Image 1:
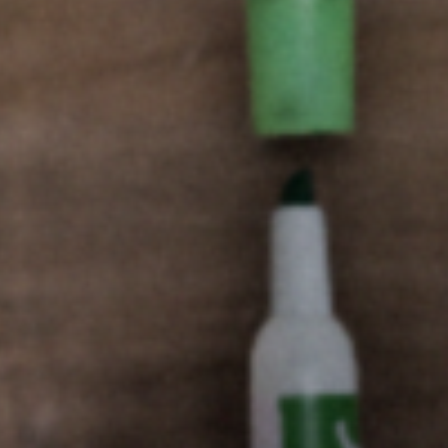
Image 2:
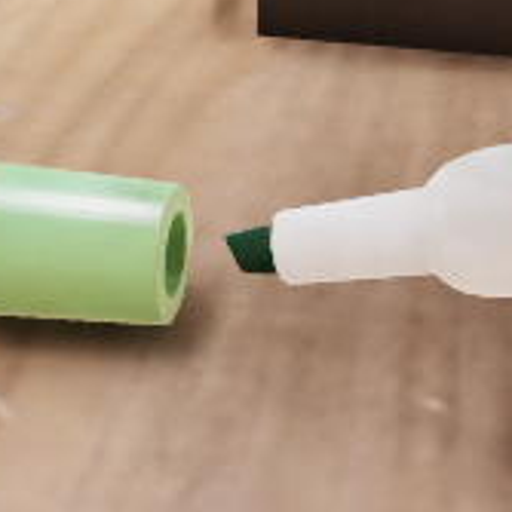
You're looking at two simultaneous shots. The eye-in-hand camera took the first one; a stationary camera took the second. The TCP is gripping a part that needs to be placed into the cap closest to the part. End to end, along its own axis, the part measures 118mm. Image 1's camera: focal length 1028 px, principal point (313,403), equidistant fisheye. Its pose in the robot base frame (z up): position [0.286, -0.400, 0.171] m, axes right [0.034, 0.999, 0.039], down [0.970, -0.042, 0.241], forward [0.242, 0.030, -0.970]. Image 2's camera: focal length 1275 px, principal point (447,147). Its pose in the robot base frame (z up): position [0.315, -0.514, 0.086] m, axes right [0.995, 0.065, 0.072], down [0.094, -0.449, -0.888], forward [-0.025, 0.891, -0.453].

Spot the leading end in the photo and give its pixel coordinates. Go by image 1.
(301,168)

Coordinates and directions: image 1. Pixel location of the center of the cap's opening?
(304,132)

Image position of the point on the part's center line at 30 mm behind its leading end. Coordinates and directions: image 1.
(308,362)

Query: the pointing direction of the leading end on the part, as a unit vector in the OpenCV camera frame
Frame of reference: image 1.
[-0.04, -1.00, 0.00]

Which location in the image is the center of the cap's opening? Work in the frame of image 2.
(175,254)

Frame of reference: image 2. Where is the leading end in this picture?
(223,247)

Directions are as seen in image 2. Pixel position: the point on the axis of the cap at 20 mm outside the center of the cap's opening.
(354,270)

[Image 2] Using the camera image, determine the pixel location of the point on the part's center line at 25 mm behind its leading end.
(447,221)

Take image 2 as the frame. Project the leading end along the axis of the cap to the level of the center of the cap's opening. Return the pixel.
(173,243)

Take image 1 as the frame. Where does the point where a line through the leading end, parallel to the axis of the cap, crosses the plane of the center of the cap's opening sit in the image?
(299,132)

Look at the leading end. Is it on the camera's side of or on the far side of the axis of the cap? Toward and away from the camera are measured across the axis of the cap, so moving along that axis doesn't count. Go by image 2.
Camera's side

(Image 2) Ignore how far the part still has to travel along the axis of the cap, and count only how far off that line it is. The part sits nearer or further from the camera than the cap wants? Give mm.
Nearer, 1.6 mm.

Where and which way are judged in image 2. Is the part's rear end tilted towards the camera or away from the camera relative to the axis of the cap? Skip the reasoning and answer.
Towards

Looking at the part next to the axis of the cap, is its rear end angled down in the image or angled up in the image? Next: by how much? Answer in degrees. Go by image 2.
Up, 12 degrees

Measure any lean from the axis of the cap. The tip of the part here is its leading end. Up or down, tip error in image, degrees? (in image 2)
Down 12°

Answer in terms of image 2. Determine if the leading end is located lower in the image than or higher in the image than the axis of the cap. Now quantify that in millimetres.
Higher, 1.2 mm

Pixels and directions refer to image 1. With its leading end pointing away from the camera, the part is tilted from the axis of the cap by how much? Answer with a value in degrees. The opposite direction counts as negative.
14

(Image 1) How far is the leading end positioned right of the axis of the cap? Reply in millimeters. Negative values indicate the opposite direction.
-0.6
